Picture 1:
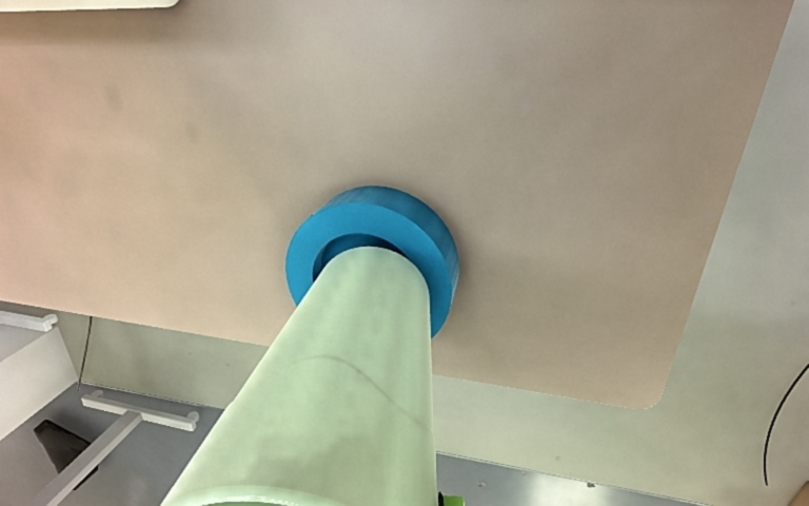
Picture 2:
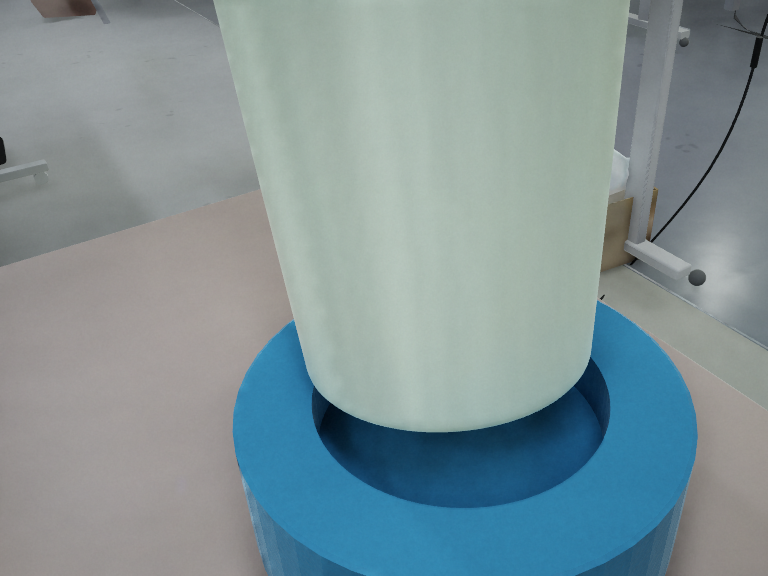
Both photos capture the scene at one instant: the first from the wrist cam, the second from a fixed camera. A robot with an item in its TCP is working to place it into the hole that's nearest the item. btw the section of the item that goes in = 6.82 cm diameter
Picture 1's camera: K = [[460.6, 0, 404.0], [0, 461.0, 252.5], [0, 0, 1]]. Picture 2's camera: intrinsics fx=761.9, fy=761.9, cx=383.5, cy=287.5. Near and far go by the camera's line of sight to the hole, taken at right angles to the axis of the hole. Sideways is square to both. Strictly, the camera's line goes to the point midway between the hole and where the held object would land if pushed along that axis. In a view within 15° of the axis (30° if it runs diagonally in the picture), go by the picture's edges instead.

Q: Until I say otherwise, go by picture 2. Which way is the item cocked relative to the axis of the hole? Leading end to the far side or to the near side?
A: Near side
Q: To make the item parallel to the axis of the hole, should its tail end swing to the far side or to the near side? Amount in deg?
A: Near side, 8 deg
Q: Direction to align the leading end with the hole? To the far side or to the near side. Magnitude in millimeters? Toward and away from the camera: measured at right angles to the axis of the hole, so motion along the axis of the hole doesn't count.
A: Near side, 6.8 mm
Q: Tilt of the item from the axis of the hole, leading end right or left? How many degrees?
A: Right, 3 deg
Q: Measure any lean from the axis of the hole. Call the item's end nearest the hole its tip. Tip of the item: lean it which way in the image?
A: Left
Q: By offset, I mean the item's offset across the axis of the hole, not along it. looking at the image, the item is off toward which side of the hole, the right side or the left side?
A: the left side
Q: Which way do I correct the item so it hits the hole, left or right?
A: right
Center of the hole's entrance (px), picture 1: [365, 285]
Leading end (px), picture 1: [373, 295]
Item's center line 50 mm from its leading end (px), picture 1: [358, 348]
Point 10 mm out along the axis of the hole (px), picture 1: [360, 294]
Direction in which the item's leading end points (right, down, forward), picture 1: [0.09, -0.46, 0.89]
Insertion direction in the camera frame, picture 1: [0.23, -0.42, 0.88]
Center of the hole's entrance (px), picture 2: [458, 389]
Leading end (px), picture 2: [447, 350]
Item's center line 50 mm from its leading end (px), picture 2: [430, 147]
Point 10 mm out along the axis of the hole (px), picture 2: [458, 357]
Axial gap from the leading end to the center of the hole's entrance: 6.3 mm
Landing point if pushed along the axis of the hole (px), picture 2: [447, 370]
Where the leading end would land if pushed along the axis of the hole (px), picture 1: [376, 289]
